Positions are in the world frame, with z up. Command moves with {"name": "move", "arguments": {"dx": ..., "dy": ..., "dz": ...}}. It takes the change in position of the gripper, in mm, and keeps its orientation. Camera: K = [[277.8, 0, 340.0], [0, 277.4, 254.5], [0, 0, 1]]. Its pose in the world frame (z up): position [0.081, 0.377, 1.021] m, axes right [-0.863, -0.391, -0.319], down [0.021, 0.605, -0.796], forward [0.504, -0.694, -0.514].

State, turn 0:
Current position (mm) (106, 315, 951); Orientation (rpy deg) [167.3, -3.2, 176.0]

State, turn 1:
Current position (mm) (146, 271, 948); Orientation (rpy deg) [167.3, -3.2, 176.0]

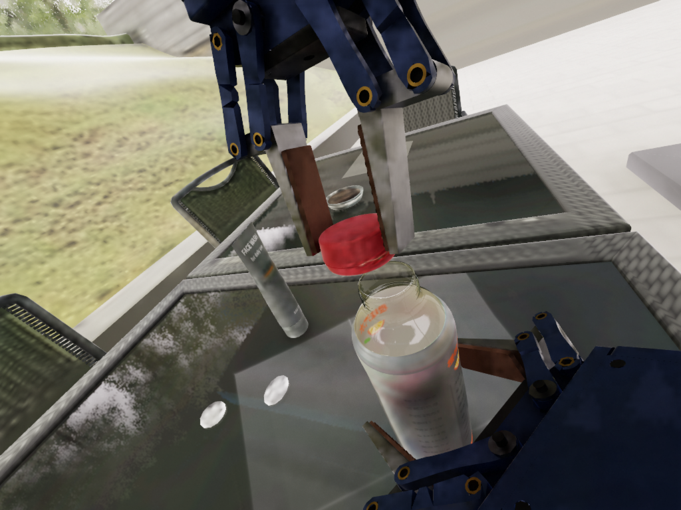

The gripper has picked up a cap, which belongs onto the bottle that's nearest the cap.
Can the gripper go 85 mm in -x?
{"name": "move", "arguments": {"dx": -85, "dy": 0, "dz": 0}}
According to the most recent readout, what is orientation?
[167.3, -3.2, 176.0]
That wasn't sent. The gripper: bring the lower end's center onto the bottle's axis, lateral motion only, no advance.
{"name": "move", "arguments": {"dx": -12, "dy": 5, "dz": 0}}
